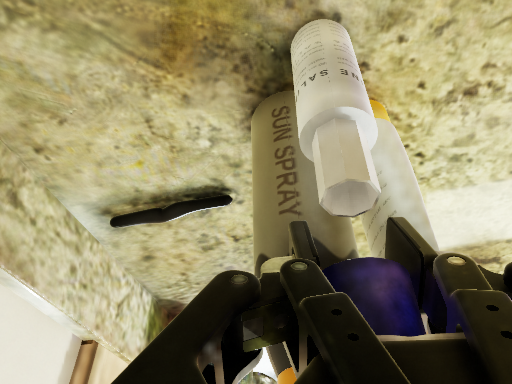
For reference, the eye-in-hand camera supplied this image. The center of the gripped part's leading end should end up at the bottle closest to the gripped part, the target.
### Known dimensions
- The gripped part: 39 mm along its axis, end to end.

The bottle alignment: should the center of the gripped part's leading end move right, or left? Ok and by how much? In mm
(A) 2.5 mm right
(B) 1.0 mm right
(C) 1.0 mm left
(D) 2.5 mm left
A
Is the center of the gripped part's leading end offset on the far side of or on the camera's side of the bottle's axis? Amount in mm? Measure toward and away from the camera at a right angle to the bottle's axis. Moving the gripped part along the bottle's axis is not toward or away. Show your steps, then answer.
Leading end at [359, 283], bottle at [350, 199]
Gap along the axis ≈ 29.5 mm
Pushed straight on, it lands at [347, 219]
Its miss has a component of 20.0 px away from the camera
Scale that way ≈ 1.57 px/mm
Offset = 20.0 / 1.57 = 12.7 mm
Answer: far side, 12.7 mm
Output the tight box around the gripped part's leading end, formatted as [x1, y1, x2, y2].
[310, 256, 409, 306]
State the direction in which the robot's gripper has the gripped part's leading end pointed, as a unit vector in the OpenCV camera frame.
[-0.01, -0.73, 0.68]
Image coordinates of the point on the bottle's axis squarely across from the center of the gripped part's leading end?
[363, 264]
